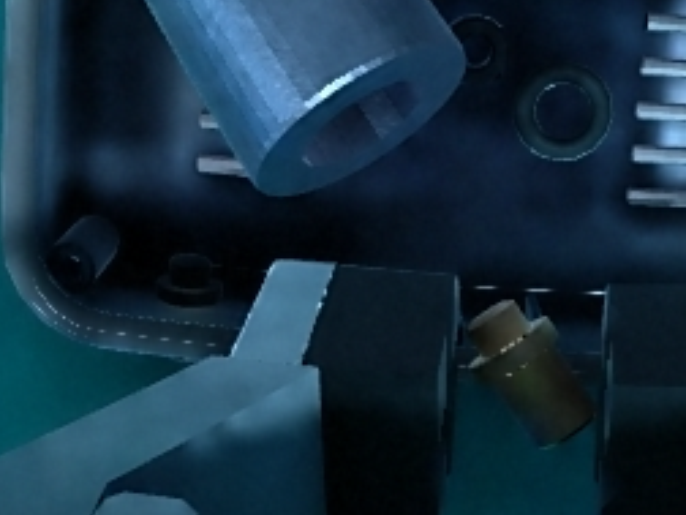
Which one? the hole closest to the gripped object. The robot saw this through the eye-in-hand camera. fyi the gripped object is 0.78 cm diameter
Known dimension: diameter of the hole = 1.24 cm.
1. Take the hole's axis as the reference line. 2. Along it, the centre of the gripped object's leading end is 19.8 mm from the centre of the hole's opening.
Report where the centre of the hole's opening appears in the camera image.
(363, 124)
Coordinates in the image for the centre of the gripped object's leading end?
(486, 312)
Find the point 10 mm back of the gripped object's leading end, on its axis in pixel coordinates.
(555, 411)
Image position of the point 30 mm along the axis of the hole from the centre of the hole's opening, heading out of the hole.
(563, 412)
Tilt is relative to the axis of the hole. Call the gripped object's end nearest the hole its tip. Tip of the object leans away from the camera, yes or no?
No
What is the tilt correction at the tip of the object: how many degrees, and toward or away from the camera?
14° away from the camera
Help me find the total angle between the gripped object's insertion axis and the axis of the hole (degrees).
14°
